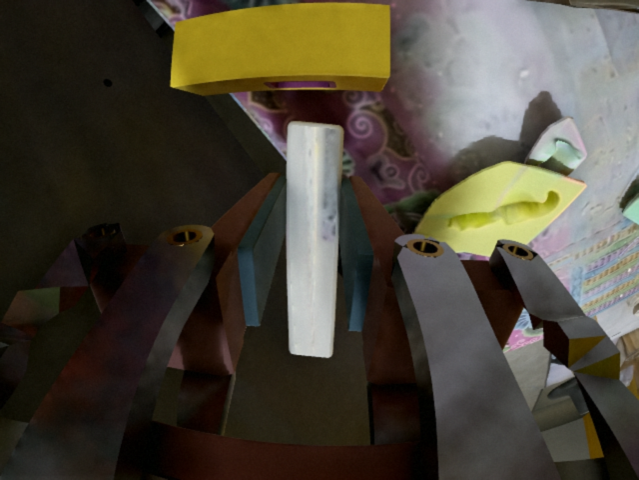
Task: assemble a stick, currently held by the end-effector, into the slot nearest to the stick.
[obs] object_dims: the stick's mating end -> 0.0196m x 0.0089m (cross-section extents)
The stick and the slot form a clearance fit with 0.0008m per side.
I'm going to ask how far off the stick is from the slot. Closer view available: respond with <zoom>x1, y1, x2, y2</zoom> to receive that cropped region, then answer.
<zoom>160, 0, 490, 330</zoom>
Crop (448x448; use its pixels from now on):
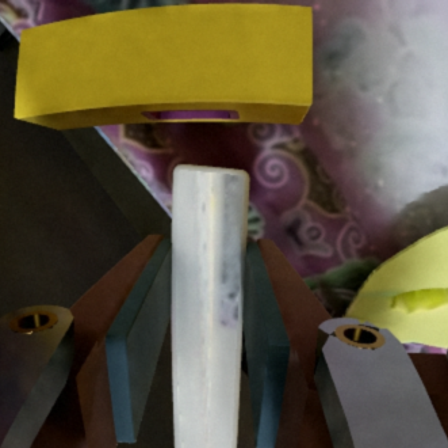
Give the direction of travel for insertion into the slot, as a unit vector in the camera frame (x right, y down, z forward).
[0.03, -0.95, -0.31]
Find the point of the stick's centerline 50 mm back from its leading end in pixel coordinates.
(204, 346)
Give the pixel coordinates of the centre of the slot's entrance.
(190, 114)
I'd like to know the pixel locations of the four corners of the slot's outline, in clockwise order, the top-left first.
(148, 112), (228, 110), (231, 118), (157, 119)
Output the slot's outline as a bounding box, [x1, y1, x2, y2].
[148, 110, 231, 119]
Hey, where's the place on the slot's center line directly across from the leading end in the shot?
(189, 166)
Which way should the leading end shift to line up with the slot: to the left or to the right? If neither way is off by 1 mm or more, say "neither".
Left
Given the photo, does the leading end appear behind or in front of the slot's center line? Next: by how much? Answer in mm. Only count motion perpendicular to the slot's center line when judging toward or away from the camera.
In front, 4.7 mm
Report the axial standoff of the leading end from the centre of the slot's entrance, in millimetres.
14.7 mm
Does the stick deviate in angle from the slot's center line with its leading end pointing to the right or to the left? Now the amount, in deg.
Right, 1°
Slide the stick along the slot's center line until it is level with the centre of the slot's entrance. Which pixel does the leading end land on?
(212, 111)
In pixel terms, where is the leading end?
(210, 165)
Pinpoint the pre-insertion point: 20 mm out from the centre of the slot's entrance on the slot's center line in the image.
(188, 185)
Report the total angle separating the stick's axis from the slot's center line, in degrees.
1°
